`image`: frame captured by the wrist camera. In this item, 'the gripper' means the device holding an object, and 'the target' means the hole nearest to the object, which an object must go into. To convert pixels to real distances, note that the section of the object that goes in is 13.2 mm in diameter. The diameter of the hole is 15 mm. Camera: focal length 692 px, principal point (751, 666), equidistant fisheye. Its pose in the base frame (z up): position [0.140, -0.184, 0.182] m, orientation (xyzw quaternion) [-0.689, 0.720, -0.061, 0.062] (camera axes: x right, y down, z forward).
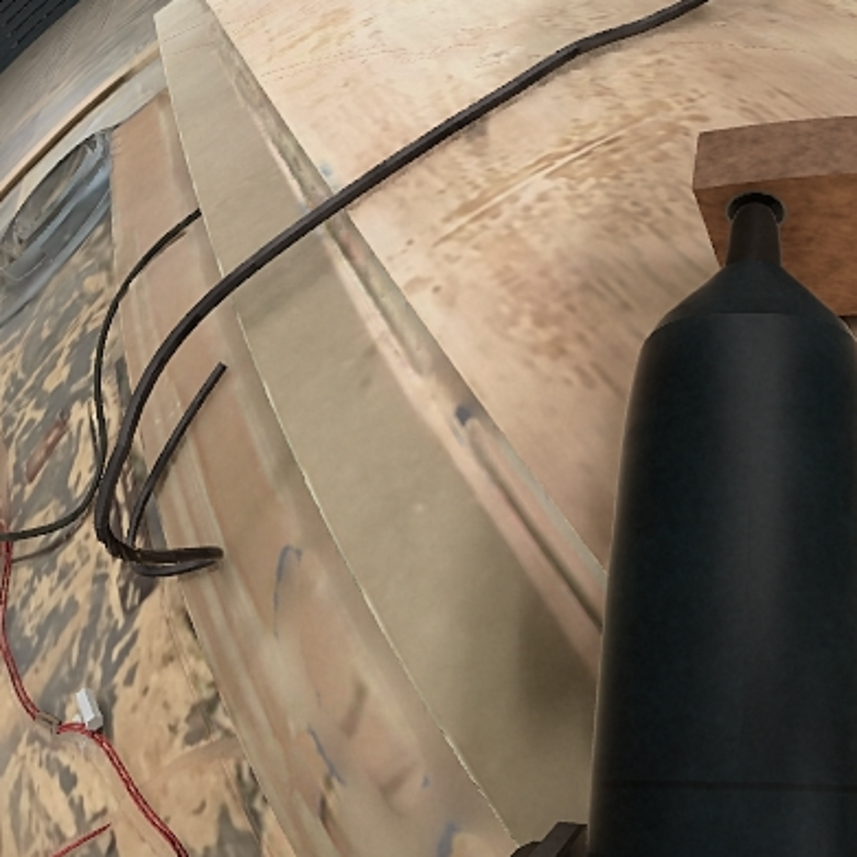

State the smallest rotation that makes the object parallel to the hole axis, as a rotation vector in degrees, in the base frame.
[0, -4, 0]
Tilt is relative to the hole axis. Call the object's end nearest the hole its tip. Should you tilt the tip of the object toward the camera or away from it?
toward
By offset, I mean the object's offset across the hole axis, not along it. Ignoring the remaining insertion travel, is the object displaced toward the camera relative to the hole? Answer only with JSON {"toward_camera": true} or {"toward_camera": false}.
{"toward_camera": true}
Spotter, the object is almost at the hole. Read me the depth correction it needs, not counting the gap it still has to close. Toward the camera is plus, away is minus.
-1.7 mm
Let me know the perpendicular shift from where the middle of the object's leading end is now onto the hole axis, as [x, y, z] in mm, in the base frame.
[0.0, -0.2, -1.7]
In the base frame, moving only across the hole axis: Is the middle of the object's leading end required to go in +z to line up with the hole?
no
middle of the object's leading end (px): (755, 216)
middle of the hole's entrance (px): (756, 212)
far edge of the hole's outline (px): (755, 231)
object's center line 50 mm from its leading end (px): (750, 356)
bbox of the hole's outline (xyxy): [728, 192, 784, 231]
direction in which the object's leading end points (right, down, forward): [0.02, -0.97, 0.24]
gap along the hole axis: 3.4 mm
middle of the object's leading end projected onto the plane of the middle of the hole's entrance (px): (755, 208)
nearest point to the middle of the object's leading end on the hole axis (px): (755, 221)
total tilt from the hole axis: 4 degrees
